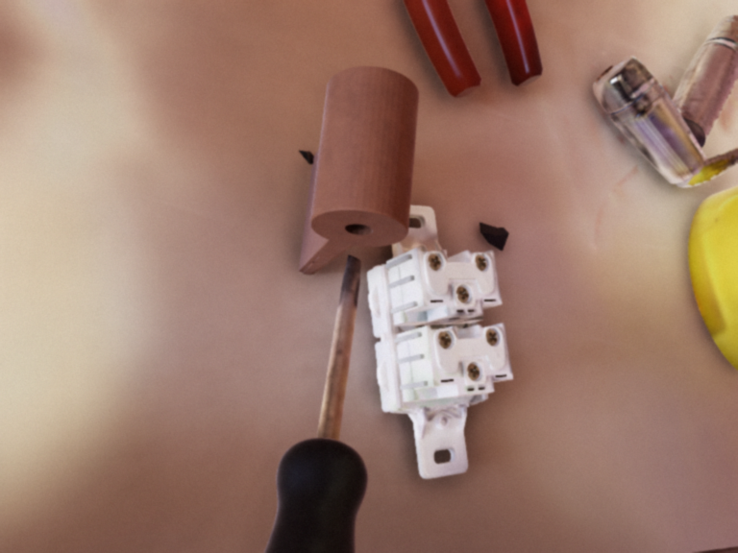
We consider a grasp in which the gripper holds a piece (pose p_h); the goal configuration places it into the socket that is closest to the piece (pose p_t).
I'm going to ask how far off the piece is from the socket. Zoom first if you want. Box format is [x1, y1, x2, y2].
[270, 200, 450, 380]
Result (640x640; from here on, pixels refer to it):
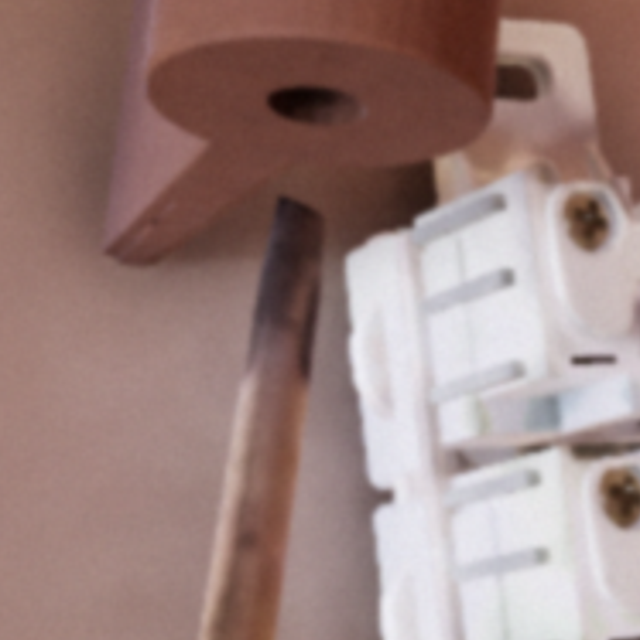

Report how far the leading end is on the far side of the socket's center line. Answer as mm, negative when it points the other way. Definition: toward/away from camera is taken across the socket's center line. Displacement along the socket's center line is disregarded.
0.5

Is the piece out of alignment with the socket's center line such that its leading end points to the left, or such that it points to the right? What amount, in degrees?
Right, 2°

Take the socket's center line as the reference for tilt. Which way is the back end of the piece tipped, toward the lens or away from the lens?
Toward the lens

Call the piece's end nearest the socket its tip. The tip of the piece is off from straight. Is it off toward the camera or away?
away

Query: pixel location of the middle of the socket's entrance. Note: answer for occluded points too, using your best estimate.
[316, 106]

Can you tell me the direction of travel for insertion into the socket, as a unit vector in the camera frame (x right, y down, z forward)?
[0.09, -0.95, 0.31]

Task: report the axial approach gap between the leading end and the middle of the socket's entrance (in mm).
8.2 mm

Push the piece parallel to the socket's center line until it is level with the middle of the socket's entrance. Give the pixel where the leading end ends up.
[312, 108]
